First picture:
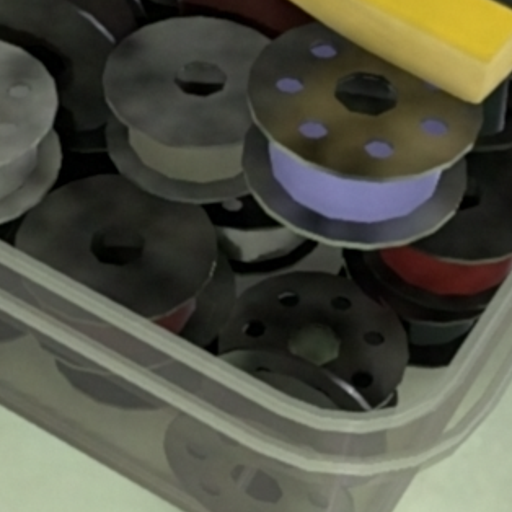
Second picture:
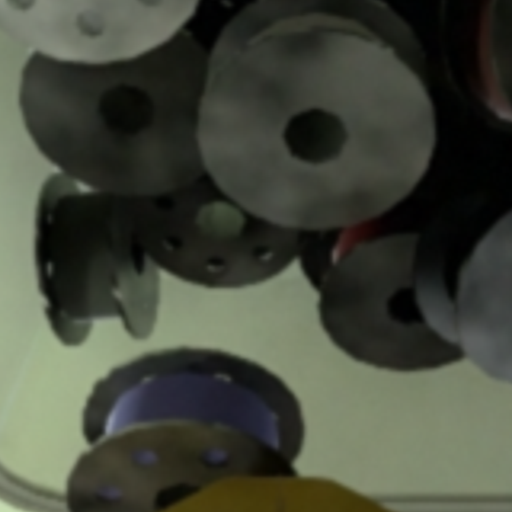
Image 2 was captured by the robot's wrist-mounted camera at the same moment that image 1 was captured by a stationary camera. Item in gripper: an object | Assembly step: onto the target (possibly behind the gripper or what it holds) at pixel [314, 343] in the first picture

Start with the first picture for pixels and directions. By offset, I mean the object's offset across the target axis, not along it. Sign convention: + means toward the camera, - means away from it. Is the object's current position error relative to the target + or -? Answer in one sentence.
The error is +.

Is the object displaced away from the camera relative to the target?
No

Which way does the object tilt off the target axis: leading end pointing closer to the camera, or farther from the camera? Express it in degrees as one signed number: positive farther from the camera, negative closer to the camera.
-1

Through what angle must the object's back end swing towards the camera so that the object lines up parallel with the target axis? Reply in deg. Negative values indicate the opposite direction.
1

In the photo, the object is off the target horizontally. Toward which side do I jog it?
The left side
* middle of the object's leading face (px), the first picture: (354, 164)
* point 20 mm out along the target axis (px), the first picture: (332, 220)
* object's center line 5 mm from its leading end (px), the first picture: (361, 125)
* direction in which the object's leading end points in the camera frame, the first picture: [-0.13, 0.68, 0.72]
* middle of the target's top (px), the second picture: (220, 221)
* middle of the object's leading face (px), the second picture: (194, 426)
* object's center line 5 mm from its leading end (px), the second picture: (189, 469)
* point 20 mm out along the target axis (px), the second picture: (205, 344)
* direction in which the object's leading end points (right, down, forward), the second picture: [0.02, -0.59, 0.80]
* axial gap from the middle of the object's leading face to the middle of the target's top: 29.2 mm
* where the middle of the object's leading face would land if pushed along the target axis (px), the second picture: (217, 232)
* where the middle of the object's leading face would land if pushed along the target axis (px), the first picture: (324, 352)

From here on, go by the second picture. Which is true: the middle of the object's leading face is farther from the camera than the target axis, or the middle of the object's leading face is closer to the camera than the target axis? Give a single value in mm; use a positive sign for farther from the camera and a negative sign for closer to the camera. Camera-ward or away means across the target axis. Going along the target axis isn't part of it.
1.6

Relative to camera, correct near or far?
Near

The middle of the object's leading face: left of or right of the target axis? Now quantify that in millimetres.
left, 0.2 mm
